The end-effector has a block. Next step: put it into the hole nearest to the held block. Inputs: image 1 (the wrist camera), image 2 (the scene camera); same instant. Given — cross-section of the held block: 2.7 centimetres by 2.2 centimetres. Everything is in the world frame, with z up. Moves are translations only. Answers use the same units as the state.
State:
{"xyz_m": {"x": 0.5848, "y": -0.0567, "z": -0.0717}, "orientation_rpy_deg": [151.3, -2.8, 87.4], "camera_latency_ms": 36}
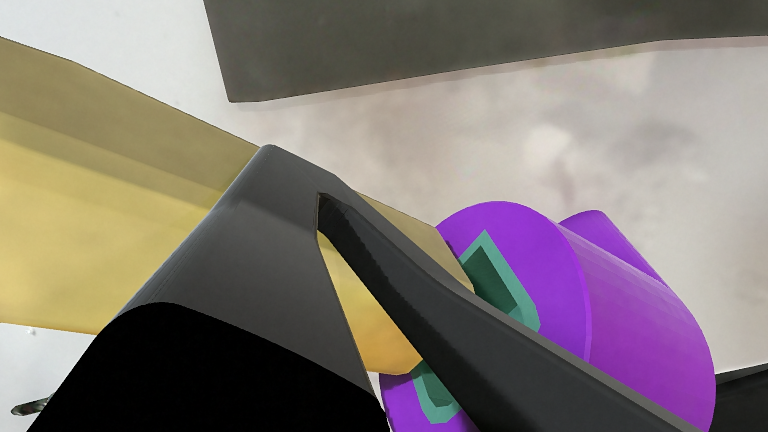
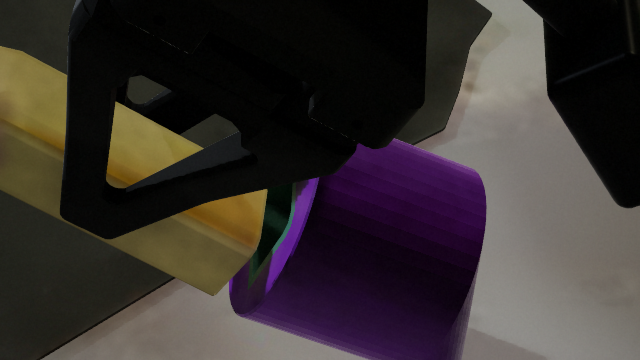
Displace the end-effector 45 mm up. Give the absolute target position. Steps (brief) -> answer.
Now at {"x": 0.5848, "y": -0.0567, "z": -0.0717}
Move by {"x": 0.0000, "y": 0.0000, "z": 0.0450}
x: 0.5848 + 0.0000 = 0.5848
y: -0.0567 + 0.0000 = -0.0567
z: -0.0717 + 0.0450 = -0.0267
So: {"x": 0.5848, "y": -0.0567, "z": -0.0267}
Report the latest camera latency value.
36 ms
